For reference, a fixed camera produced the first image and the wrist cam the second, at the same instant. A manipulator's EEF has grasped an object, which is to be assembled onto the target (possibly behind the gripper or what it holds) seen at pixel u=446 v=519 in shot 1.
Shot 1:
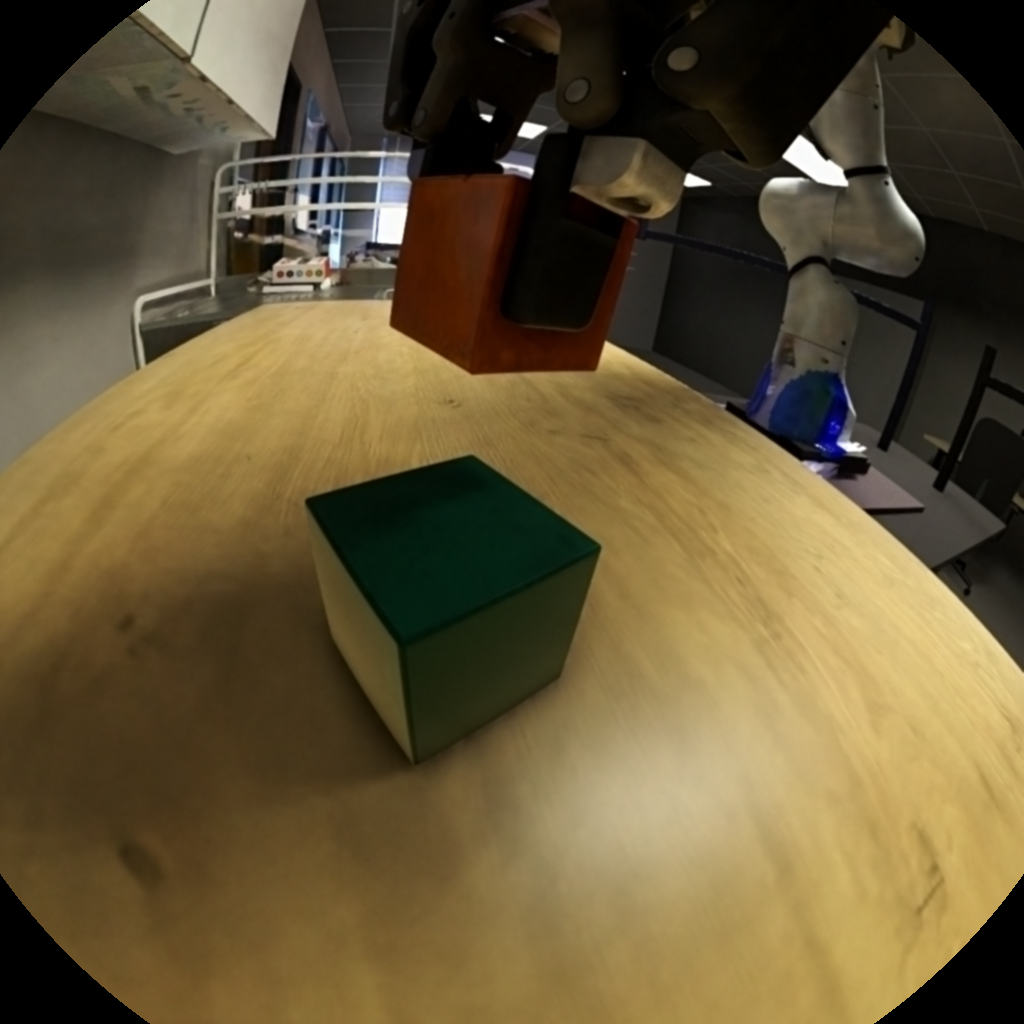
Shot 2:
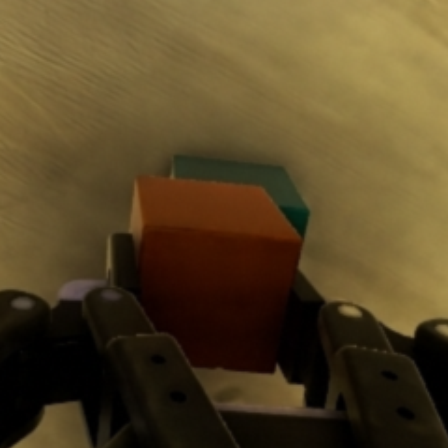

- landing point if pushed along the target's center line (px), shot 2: (187, 199)

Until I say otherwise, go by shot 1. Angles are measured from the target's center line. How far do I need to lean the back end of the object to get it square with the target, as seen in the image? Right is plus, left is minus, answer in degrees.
-5°

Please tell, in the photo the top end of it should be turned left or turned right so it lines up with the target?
left
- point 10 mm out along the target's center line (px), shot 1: (448, 480)

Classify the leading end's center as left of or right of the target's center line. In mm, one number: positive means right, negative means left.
7

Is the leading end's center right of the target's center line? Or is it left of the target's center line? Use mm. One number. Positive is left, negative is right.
-7
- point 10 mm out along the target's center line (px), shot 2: (234, 276)

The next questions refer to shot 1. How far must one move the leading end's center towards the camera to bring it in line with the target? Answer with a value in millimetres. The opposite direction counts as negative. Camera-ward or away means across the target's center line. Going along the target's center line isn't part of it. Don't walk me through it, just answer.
30

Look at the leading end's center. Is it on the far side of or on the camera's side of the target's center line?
far side
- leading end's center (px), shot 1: (490, 346)

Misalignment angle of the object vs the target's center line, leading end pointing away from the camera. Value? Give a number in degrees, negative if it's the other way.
3

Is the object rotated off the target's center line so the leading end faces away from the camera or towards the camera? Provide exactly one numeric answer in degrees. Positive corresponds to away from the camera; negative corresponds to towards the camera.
3
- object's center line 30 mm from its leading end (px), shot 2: (205, 284)
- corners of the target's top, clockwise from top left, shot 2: (174, 194), (311, 210), (285, 327), (158, 311)
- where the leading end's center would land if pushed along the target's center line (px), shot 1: (478, 460)
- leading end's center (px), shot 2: (190, 237)
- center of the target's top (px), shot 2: (231, 263)
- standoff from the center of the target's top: 32 mm
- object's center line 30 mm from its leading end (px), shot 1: (516, 230)

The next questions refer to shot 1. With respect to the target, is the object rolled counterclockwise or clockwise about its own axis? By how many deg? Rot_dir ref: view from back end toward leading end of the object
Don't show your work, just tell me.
0 deg

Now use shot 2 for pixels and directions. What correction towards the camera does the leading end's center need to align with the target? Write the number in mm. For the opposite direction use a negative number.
-28

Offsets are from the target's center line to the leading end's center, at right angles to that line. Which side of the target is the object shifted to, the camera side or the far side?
The camera side, 28 mm.
